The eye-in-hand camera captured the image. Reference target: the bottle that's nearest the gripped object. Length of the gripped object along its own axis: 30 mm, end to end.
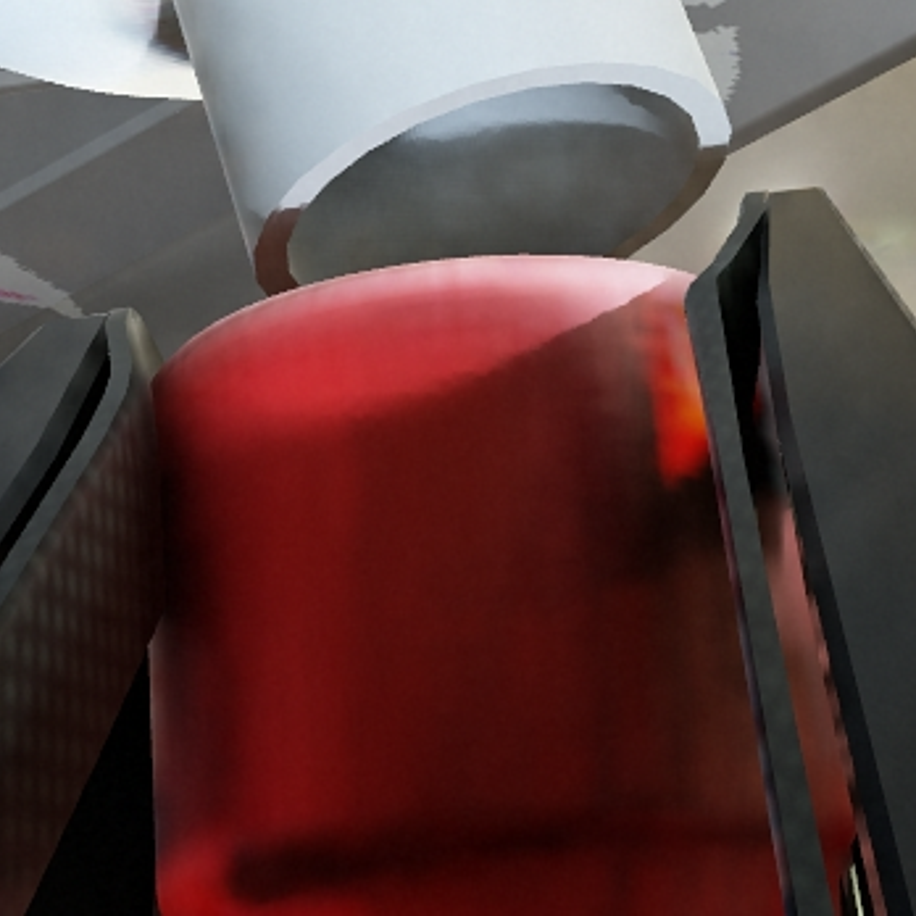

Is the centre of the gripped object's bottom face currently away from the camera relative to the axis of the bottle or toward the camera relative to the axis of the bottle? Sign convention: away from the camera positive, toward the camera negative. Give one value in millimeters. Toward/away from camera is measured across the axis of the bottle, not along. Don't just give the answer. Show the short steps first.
Leading end at x=467, y=363, bottle at x=496, y=205
Gap along the axis ≈ 7.1 mm
Pushed straight on, it lands at x=421, y=225
Its miss has a component of 6.3 px toward the camera
Scale that way ≈ 10.08 px/mm
Offset = 6.3 / 10.08 = 0.6 mm
So: -0.6
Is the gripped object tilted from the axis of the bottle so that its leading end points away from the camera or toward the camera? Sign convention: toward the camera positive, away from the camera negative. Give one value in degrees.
4
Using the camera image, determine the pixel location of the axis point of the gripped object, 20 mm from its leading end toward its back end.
x=509, y=831
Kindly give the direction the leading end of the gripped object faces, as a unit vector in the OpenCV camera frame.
[-0.11, -0.90, 0.43]
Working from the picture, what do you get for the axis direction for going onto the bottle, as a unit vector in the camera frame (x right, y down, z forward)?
[-0.32, -0.82, 0.48]
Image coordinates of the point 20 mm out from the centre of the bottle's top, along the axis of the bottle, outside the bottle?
x=639, y=610
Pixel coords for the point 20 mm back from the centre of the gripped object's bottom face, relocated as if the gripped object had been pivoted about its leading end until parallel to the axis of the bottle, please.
x=614, y=798
